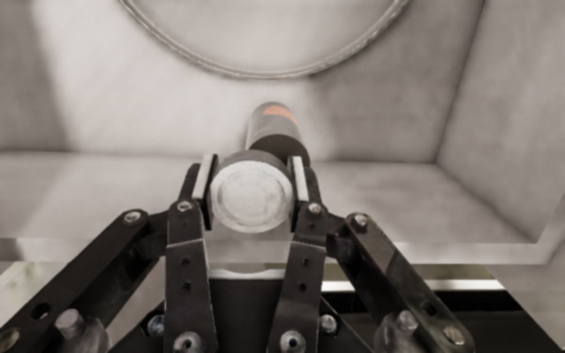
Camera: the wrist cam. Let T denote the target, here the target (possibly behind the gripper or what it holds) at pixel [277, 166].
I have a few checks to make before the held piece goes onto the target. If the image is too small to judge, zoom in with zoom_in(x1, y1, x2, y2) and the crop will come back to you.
zoom_in(110, 50, 340, 280)
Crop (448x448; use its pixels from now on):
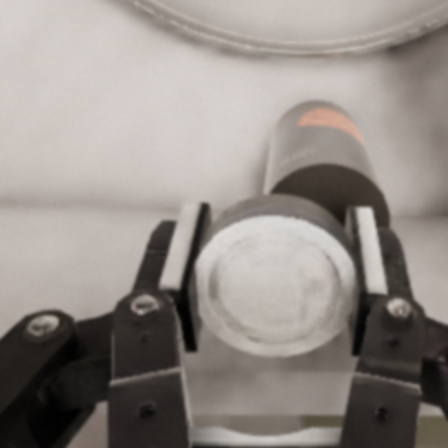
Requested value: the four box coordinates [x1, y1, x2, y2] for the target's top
[259, 163, 390, 283]
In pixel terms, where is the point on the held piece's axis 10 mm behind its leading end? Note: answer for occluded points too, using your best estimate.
(275, 285)
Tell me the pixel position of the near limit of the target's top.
(325, 163)
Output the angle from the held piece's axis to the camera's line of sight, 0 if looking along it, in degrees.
31 degrees
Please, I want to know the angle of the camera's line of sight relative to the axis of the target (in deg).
24 degrees
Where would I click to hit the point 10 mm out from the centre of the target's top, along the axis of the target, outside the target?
(326, 240)
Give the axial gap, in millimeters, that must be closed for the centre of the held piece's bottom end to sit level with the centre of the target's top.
27.8 mm
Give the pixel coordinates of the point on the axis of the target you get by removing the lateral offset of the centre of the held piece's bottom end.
(329, 269)
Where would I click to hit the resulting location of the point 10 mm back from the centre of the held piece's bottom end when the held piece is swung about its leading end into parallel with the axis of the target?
(276, 283)
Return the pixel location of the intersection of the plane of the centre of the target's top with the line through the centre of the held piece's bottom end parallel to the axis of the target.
(280, 221)
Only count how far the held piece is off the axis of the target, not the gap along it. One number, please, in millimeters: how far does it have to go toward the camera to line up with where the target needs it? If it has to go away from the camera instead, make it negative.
-1.7 mm
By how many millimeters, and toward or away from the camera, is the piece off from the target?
1.7 mm toward the camera.
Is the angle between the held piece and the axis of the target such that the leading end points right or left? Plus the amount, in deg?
Right, 1 degree
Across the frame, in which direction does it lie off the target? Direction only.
left
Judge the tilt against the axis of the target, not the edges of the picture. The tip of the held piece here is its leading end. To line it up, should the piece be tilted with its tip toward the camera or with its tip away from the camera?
Tilt it 3° with its tip away from the camera.
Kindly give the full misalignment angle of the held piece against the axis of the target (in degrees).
3 degrees
